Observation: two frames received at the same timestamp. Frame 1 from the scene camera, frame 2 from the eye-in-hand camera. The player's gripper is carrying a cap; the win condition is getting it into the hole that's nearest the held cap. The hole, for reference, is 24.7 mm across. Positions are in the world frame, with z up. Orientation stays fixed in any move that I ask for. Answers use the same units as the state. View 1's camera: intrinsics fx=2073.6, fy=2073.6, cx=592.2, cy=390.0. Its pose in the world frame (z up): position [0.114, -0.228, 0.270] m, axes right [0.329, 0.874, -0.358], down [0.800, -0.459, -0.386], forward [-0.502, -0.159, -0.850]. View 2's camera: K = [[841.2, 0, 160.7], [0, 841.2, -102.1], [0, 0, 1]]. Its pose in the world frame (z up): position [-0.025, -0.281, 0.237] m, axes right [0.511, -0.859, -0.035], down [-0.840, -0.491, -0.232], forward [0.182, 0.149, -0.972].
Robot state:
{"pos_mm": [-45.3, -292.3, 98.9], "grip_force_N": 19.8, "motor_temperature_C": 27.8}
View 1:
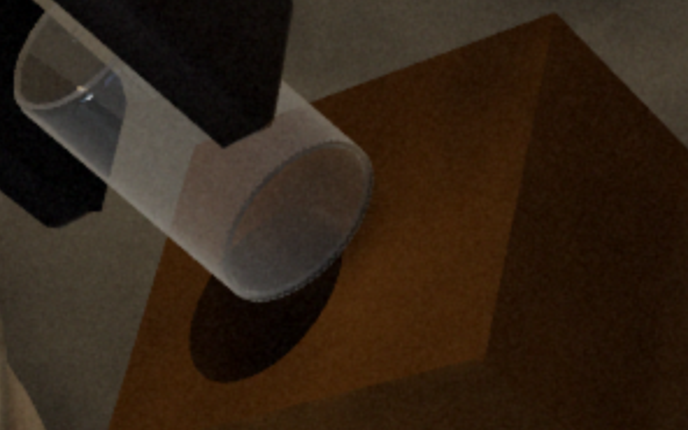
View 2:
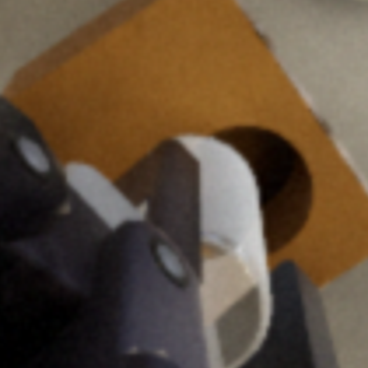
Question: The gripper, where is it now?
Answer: [-45.3, -292.3, 98.9]
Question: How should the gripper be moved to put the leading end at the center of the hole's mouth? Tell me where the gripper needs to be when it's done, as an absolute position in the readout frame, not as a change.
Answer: [-39.8, -299.9, 96.6]
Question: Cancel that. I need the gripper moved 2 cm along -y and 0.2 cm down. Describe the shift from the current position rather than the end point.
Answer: [0.0, -20.0, -2.0]
